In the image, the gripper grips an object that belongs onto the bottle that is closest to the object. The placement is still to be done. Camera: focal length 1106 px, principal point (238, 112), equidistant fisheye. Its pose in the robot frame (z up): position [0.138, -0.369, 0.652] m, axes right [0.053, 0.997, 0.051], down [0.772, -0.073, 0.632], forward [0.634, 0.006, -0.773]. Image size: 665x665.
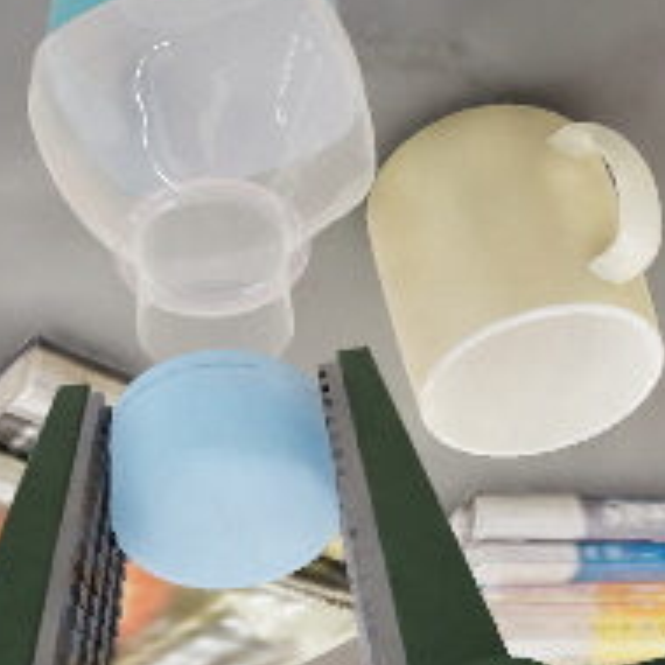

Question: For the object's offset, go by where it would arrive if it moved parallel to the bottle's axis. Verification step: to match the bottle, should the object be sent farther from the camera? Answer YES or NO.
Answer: YES
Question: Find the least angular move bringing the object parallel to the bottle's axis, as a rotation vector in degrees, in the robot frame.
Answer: [1, 9, 0]
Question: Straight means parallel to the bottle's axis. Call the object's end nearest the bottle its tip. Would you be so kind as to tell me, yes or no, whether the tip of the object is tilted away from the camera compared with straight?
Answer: Yes
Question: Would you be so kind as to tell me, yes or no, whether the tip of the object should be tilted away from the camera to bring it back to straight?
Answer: No
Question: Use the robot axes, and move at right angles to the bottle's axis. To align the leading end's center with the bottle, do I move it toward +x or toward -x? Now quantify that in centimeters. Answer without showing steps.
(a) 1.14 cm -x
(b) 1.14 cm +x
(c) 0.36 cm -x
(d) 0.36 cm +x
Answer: d
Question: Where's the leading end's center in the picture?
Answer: (220, 426)
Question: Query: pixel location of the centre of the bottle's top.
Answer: (212, 254)
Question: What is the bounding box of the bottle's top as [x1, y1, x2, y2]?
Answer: [113, 182, 309, 318]
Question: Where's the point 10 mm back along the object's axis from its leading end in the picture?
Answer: (223, 478)
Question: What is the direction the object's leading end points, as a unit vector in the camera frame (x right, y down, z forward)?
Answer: [-0.06, -0.50, 0.86]
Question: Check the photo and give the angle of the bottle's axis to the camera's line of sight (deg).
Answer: 47
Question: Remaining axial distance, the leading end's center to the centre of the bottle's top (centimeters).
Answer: 3.80 cm
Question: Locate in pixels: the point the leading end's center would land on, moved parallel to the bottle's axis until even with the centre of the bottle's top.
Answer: (211, 239)
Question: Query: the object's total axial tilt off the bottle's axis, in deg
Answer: 9
